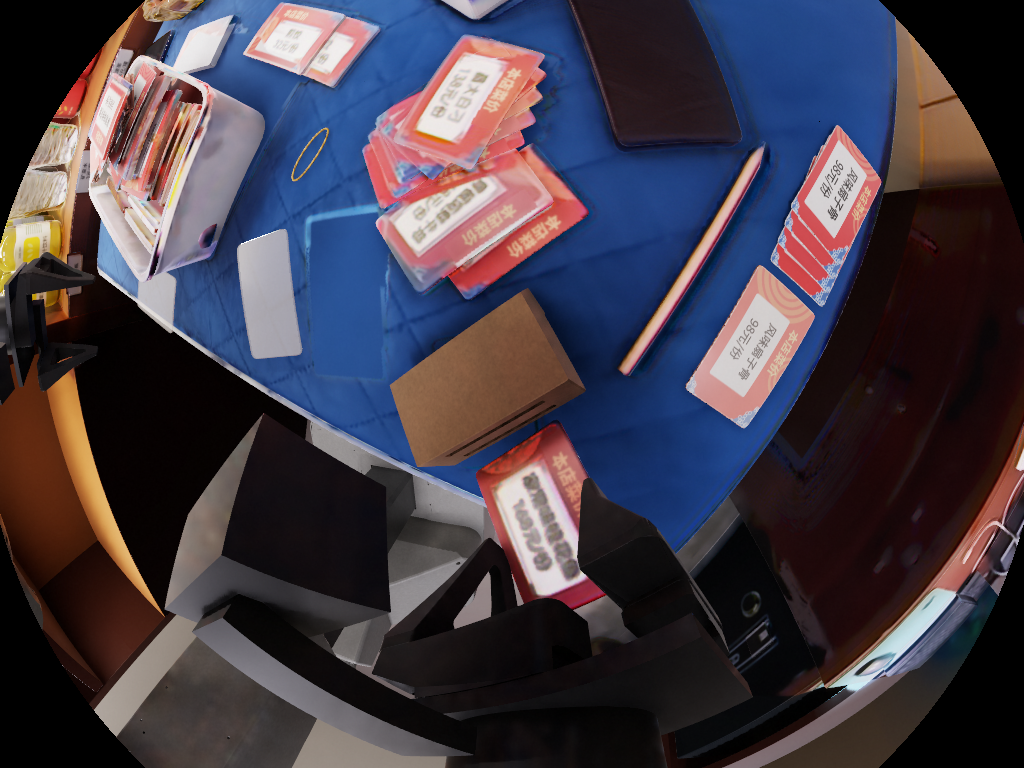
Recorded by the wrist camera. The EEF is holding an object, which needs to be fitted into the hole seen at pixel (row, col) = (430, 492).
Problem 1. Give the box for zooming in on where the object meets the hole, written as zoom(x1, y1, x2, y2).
zoom(380, 330, 680, 630)
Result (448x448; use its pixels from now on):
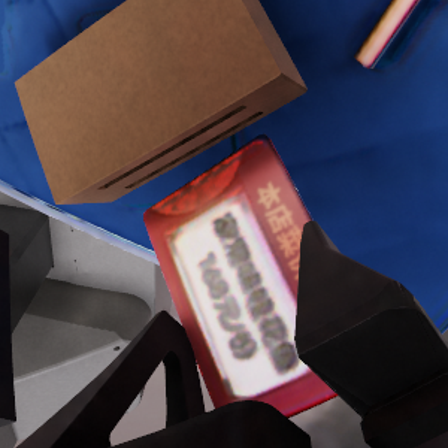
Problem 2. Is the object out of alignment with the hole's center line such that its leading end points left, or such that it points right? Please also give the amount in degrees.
1° right
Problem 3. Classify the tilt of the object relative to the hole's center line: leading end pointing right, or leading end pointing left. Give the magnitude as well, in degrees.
1° right
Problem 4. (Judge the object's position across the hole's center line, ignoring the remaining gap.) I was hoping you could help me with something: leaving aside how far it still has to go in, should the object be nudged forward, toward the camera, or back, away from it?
forward
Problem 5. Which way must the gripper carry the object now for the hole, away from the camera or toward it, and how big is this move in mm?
Toward the camera, 19 mm.
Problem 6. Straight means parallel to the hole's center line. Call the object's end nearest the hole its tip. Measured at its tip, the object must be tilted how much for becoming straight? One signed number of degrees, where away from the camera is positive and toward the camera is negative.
-16°
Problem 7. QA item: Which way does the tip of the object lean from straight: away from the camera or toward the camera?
The tip leans 16° away from the camera.
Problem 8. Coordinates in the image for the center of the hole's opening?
(168, 150)
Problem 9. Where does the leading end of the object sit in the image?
(201, 174)
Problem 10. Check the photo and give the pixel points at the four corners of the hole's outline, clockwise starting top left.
(96, 189), (242, 105), (247, 107), (104, 189)
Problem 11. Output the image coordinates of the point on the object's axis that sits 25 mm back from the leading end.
(227, 235)
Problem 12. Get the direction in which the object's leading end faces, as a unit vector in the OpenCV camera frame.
[-0.35, -0.73, 0.59]
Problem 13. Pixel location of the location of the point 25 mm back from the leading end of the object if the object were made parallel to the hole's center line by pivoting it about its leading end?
(230, 238)
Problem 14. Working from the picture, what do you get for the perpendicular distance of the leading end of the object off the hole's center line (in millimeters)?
20
